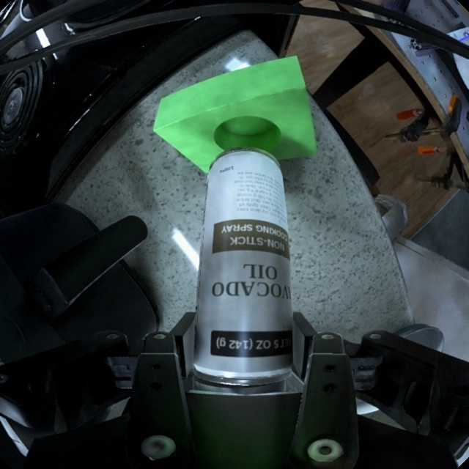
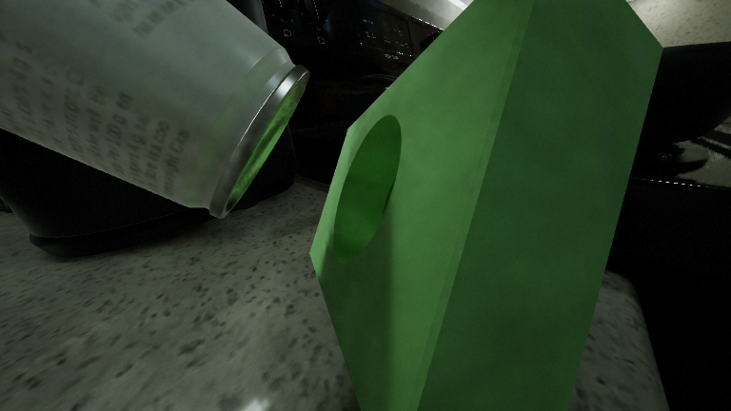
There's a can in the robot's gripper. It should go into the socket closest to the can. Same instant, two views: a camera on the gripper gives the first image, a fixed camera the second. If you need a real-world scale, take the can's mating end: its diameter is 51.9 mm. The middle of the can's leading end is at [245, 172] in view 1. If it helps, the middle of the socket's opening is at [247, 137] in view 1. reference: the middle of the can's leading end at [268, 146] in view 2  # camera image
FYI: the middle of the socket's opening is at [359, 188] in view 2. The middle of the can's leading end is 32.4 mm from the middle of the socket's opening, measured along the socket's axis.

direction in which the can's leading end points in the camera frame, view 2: [0.78, 0.47, 0.40]
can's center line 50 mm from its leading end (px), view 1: [244, 236]
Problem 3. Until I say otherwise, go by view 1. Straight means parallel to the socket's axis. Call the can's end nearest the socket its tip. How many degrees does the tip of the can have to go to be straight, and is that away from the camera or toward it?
13°, toward the camera
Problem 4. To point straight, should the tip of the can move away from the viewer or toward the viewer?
toward
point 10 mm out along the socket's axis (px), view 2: [333, 179]
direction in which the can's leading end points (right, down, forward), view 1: [0.02, -0.91, 0.41]
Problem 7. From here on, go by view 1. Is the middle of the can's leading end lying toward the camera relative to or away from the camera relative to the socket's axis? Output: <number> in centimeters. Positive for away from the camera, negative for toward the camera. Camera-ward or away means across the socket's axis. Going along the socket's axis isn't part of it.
-0.3
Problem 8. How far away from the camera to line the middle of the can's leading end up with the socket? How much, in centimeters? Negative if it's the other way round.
0.3
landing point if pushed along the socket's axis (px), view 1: [244, 136]
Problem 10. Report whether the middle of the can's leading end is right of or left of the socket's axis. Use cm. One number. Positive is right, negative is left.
-0.2
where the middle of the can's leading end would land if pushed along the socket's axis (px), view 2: [360, 180]
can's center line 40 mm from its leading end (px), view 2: [107, 49]
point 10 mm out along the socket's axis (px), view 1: [247, 148]
